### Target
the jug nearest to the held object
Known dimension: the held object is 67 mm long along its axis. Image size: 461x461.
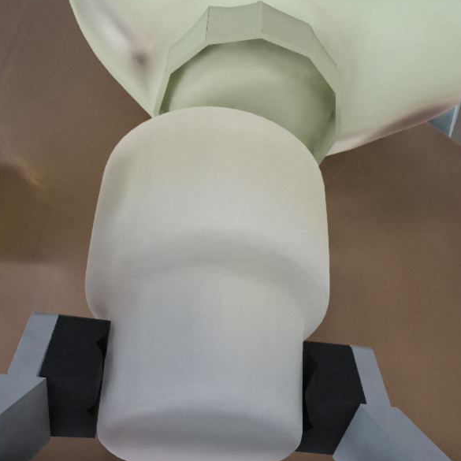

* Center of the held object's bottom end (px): [215, 196]
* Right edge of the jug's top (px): [342, 128]
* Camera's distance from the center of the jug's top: 14.8 cm
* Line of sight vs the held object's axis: 45°
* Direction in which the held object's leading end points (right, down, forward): [0.00, -0.80, 0.59]
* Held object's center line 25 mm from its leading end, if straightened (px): [210, 271]
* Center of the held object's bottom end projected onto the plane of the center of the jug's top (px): [218, 150]
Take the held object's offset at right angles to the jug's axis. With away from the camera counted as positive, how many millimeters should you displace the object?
-10.0 mm
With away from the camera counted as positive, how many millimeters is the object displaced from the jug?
10.0 mm
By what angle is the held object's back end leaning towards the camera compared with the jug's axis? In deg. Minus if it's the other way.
1
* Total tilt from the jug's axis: 1°
